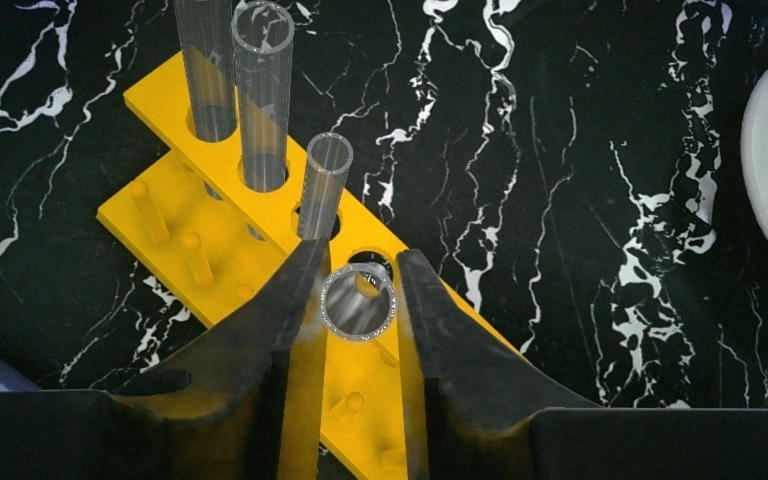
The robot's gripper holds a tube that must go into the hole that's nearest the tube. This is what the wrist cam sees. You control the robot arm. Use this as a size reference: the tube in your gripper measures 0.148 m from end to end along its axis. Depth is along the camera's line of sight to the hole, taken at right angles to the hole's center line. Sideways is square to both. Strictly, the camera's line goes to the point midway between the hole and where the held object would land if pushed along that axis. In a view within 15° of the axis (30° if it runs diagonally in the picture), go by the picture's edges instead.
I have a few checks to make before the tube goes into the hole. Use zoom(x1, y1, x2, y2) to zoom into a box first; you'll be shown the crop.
zoom(320, 180, 490, 350)
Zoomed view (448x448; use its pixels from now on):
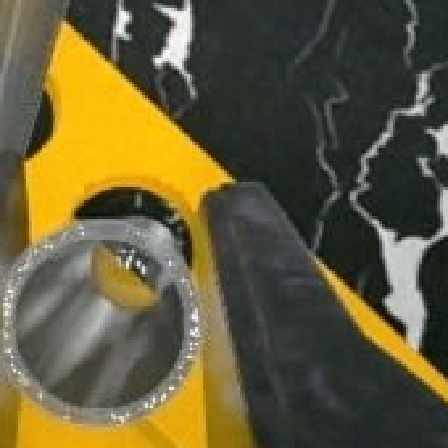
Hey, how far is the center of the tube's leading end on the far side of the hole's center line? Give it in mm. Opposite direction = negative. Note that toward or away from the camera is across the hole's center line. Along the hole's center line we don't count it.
-5
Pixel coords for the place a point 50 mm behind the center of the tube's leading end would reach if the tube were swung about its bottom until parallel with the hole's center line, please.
[189, 166]
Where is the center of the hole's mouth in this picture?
[134, 238]
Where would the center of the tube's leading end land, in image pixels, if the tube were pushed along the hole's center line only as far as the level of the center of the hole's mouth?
[132, 270]
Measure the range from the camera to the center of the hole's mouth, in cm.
28.5 cm
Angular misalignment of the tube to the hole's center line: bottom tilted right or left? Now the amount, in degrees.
right, 0.3°
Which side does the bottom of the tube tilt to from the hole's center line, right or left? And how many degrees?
right, 0.3°
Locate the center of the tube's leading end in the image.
[135, 264]
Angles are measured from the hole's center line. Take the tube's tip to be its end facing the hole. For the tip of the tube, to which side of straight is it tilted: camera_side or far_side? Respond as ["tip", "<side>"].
["tip", "far_side"]
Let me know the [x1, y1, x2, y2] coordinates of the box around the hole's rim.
[65, 172, 202, 306]
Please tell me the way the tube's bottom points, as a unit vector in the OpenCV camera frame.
[0.00, 0.03, 1.00]
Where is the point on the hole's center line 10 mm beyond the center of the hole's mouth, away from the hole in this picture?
[143, 221]
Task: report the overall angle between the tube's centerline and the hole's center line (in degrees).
18.9°
